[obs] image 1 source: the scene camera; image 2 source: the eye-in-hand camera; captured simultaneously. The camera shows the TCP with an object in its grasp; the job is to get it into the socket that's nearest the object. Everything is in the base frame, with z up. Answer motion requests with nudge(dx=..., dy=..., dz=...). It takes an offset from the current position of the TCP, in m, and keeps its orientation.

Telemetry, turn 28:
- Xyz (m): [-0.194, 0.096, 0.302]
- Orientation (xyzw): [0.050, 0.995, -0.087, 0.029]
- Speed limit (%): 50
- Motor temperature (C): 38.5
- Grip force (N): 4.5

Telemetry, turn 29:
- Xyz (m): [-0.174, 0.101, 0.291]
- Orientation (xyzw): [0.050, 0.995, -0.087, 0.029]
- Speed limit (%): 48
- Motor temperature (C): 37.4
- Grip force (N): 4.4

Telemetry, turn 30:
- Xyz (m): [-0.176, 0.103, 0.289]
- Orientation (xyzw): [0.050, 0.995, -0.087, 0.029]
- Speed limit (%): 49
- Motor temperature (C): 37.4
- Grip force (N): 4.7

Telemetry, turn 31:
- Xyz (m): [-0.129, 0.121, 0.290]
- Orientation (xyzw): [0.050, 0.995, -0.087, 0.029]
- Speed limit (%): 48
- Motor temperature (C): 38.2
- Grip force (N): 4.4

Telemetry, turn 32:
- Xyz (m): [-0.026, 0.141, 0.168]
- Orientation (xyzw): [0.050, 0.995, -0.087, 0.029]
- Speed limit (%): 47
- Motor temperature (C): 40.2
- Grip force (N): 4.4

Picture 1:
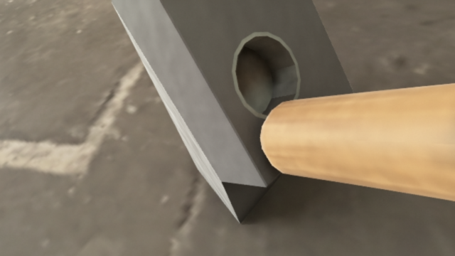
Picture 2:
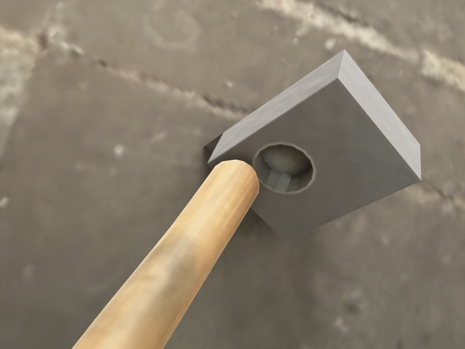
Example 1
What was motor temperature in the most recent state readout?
40.2 C

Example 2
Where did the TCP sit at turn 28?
[-0.194, 0.096, 0.302]

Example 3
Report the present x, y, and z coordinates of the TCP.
[-0.026, 0.141, 0.168]

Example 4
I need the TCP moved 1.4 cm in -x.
nudge(dx=-0.014, dy=0.000, dz=0.000)
